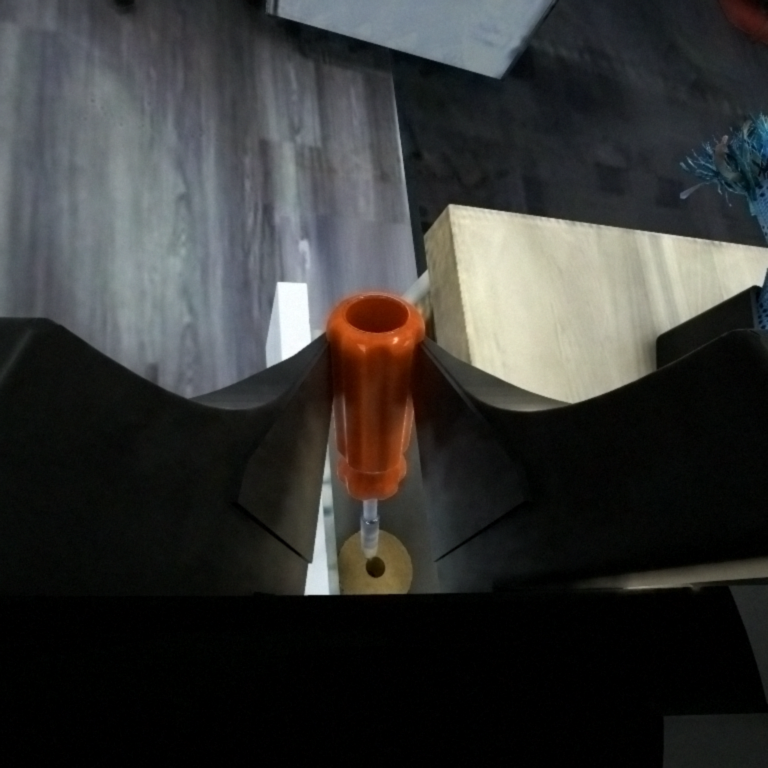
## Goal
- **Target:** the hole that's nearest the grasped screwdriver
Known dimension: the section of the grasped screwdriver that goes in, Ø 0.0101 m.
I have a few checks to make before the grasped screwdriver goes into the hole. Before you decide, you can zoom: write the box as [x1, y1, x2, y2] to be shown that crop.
[310, 500, 410, 600]
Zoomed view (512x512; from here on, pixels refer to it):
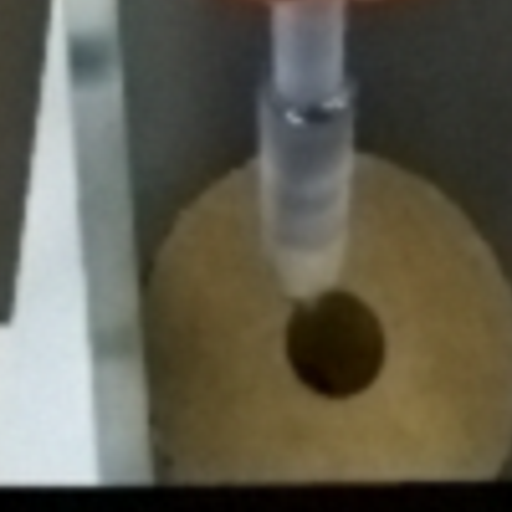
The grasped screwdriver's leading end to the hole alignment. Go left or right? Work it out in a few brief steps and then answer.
Leading end at (302, 298), hole at (335, 343)
Gap along the axis ≈ 26.6 mm
Pushed straight in, it lands at (258, 370)
Its miss has a component of 75.9 px left
Scale that way ≈ 7.24 px/mm
Offset = 75.9 / 7.24 = 10.5 mm
Final answer: right
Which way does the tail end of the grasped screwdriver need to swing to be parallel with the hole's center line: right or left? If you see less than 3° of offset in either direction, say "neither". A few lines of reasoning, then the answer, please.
Leading end at (302, 298)
50 mm back along its center line: (306, 123)
If it were straight, that would be at (403, 127)
The difference has a component of 95.6 px left
At about 9.13 px/mm, that's 95.6 / 9.13 = 10.5 mm
Its tail end leans asin(10.5 / 50) = 12° that way, so its leading end points right
Final answer: right
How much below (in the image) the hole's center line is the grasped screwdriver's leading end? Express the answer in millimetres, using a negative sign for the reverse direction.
4.4
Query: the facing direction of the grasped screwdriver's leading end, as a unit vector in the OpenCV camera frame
[-0.04, 0.70, 0.72]
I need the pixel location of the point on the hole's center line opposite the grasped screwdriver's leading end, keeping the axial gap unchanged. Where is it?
(383, 270)
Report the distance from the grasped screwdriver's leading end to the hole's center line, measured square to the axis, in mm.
11.4
